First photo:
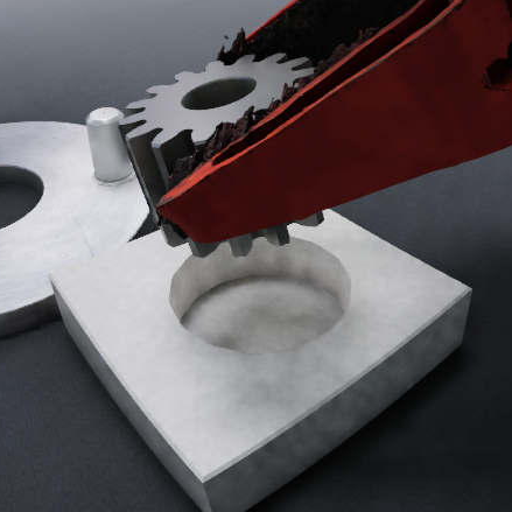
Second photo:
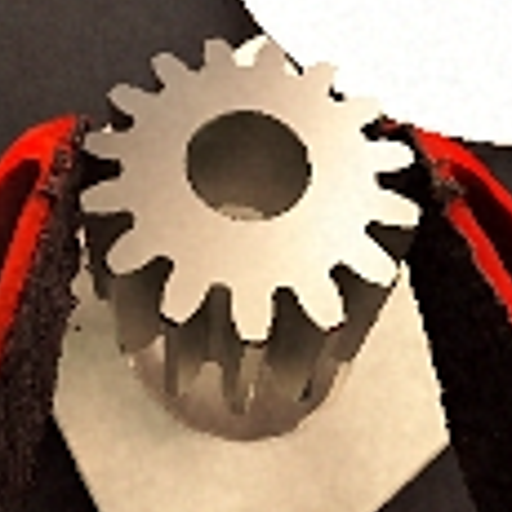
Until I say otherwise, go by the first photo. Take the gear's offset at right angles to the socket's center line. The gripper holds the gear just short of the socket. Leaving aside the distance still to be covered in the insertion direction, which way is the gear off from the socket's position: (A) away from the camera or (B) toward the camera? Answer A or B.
B

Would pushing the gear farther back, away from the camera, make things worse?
No

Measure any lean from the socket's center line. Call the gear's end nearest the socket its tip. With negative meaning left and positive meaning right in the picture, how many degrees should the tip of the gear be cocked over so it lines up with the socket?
-12°

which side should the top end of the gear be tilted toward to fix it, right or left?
right

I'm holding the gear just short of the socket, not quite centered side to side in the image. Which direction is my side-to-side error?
Leftward.
